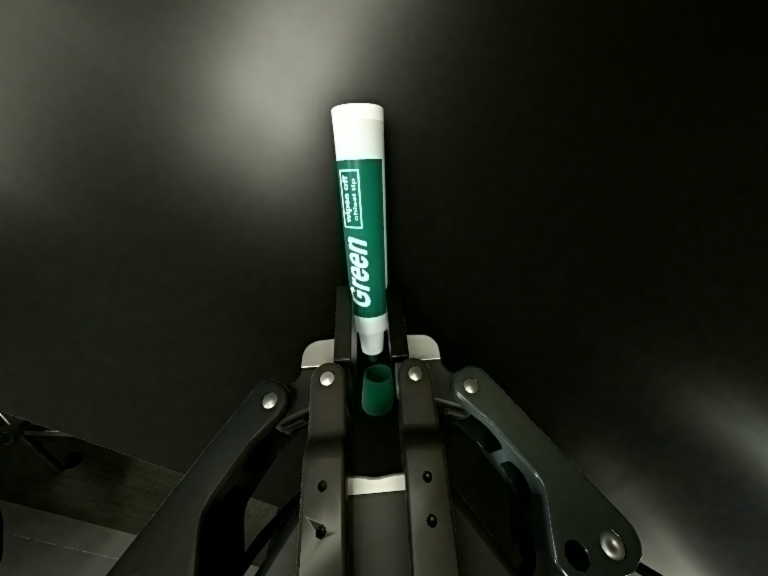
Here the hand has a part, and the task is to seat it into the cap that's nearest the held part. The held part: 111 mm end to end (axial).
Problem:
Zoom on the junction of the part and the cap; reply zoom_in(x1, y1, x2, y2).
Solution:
zoom_in(320, 290, 450, 420)
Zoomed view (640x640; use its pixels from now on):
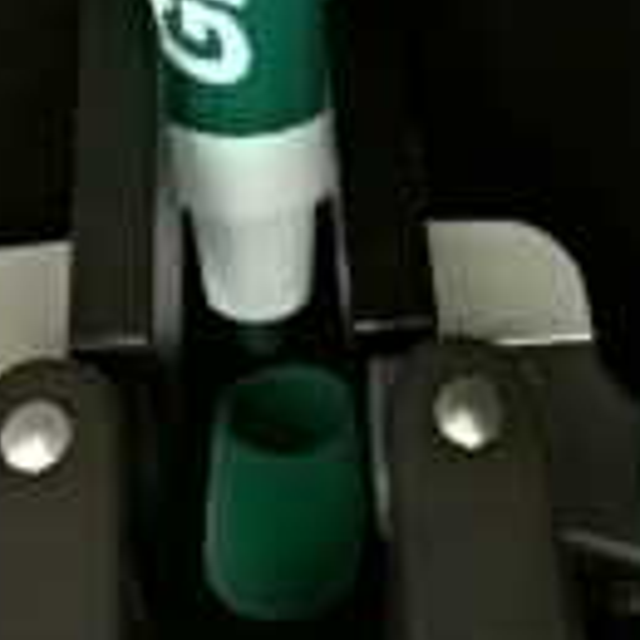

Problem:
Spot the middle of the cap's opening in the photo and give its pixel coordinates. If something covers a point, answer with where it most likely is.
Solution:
(288, 410)

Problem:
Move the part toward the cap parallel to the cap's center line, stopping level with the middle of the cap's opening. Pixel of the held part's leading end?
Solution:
(266, 424)

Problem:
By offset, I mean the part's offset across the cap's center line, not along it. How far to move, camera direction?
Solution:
2.1 mm away from the camera.

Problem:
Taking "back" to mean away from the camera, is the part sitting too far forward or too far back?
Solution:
too far forward

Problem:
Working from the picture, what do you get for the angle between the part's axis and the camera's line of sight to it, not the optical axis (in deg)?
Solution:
51 deg

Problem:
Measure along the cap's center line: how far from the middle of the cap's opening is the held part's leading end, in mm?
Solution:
10.9 mm

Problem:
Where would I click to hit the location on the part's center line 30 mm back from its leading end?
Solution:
(246, 97)

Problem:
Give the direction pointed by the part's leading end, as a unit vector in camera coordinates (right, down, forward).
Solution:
[0.04, 0.91, 0.40]

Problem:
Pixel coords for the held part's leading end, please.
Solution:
(262, 345)

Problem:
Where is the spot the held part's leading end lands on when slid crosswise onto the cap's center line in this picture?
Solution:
(286, 331)

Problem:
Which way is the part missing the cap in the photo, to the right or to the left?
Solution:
It's missing it to the left.
